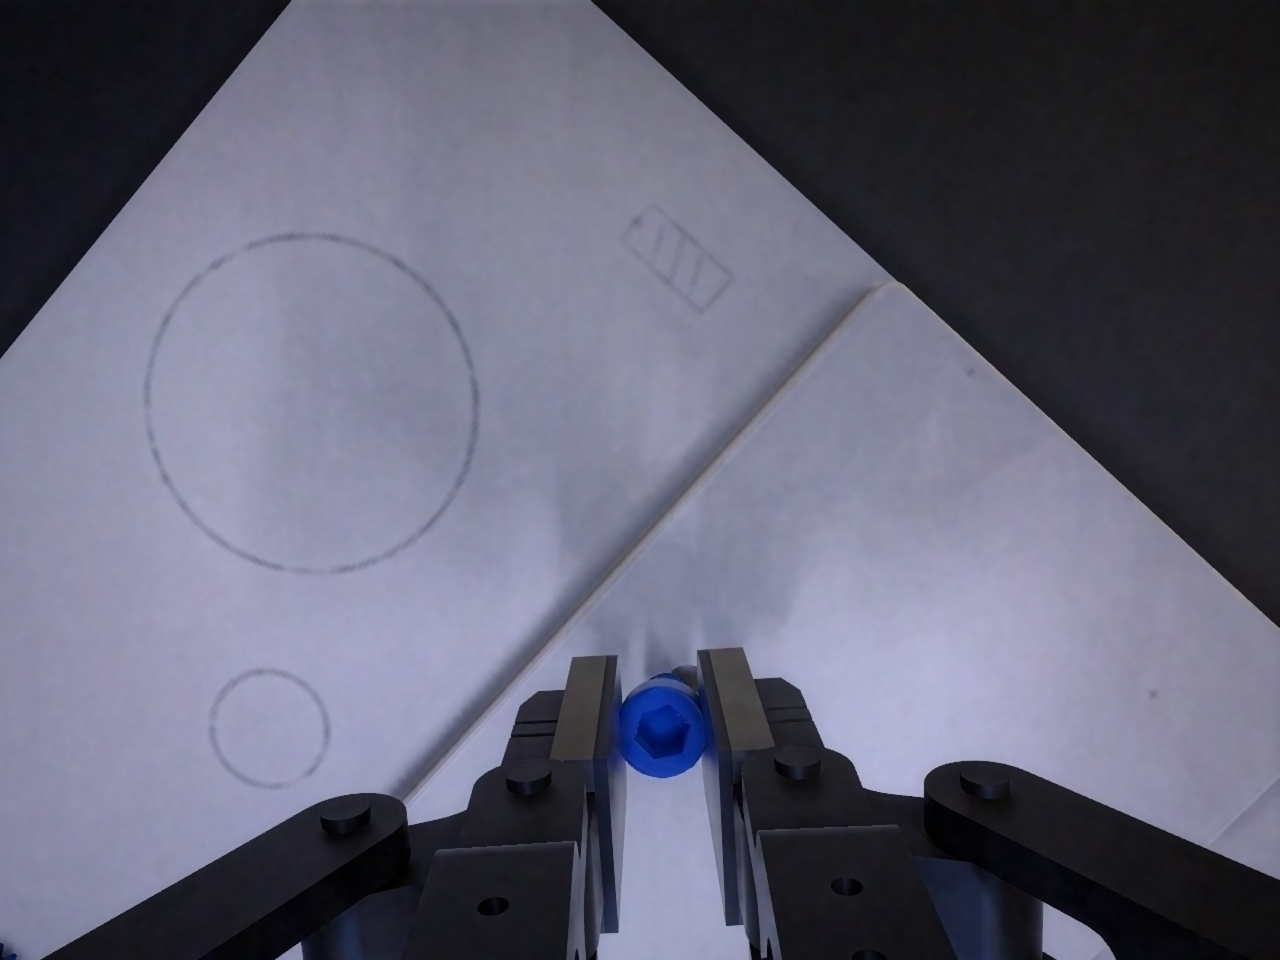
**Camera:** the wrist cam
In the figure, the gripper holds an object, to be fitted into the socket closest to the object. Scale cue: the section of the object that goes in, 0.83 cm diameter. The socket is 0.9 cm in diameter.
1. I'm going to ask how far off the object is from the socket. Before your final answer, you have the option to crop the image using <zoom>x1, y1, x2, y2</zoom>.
<zoom>570, 620, 770, 820</zoom>
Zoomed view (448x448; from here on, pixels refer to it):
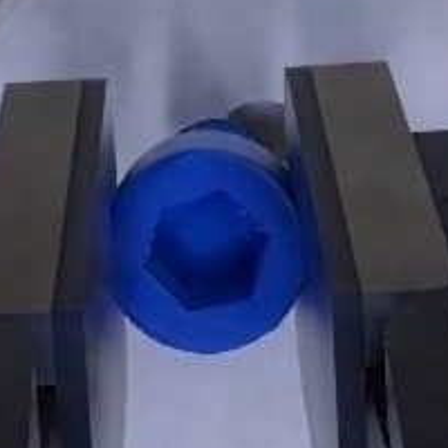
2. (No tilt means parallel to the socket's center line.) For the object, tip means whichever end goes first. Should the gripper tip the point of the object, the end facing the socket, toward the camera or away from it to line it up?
Toward the camera
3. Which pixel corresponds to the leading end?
(216,173)
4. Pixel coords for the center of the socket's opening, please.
(265,159)
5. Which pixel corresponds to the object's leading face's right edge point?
(272,177)
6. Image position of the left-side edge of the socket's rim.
(206,154)
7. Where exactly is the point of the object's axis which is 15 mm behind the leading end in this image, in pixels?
(209,212)
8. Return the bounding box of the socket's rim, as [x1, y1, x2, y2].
[207, 101, 323, 216]
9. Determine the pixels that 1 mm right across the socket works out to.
13.0
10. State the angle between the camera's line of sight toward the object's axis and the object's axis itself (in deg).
10
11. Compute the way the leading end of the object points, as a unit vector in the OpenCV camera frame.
[0.05, 0.03, 1.00]
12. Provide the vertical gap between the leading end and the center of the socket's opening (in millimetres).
5.6
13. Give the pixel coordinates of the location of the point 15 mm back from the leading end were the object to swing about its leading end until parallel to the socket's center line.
(209,237)
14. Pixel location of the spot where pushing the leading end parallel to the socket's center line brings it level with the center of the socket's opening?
(218,152)
